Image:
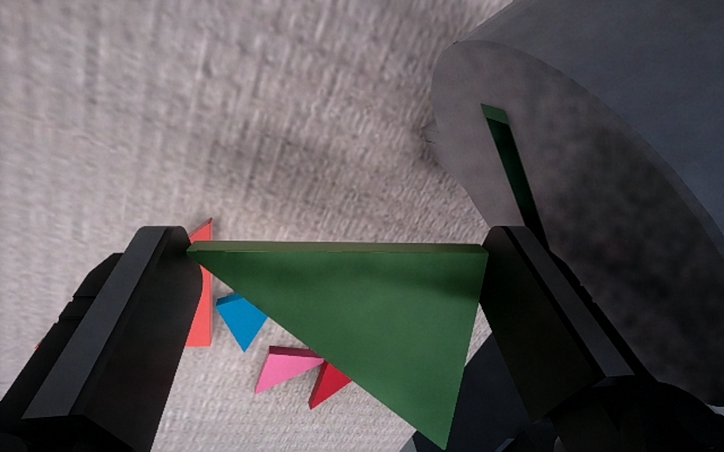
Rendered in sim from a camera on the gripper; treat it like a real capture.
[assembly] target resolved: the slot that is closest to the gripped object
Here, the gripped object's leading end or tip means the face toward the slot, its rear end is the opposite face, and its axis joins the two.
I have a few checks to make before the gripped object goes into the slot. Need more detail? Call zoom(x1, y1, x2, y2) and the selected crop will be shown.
zoom(220, 32, 640, 452)
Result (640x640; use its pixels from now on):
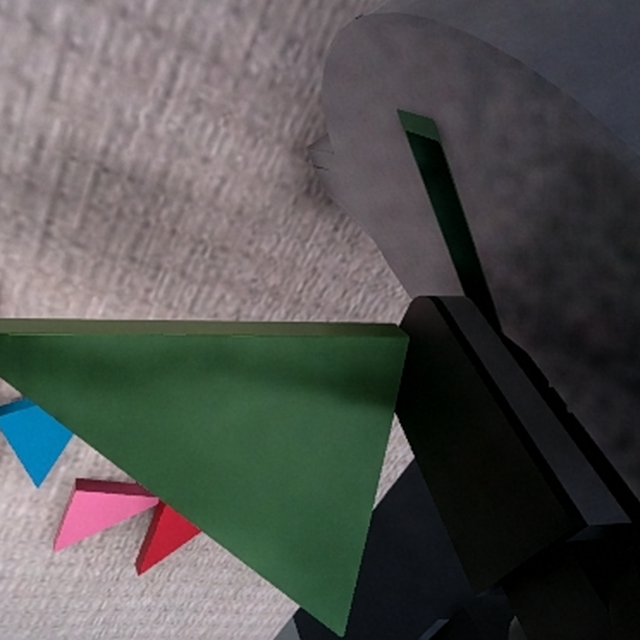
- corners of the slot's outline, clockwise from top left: (405, 129), (439, 142), (524, 402), (494, 375)
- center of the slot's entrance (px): (473, 285)
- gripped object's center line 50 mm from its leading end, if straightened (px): (163, 477)
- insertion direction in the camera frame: [0.83, -0.55, -0.11]
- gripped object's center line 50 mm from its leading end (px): (186, 501)
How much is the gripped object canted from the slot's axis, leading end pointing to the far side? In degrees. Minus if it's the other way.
-4
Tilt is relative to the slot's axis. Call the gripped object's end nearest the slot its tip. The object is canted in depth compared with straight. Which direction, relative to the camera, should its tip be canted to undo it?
Away from the camera
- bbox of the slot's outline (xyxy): [405, 129, 524, 402]
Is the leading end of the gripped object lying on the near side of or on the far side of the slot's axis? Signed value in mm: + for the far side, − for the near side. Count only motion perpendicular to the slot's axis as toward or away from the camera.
0
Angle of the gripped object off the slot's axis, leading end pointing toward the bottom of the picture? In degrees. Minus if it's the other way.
-7
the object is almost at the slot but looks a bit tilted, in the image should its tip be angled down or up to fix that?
its tip should be angled down.
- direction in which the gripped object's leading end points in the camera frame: [0.75, -0.65, -0.15]
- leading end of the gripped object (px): (403, 330)
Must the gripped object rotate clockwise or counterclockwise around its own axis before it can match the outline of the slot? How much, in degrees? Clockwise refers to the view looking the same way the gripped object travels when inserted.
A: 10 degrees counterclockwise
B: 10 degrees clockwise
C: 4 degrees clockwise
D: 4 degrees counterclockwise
B
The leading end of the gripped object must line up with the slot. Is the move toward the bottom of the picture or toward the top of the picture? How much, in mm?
0 mm
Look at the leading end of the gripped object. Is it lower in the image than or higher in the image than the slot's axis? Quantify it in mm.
0 mm
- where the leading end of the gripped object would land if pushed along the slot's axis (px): (473, 286)
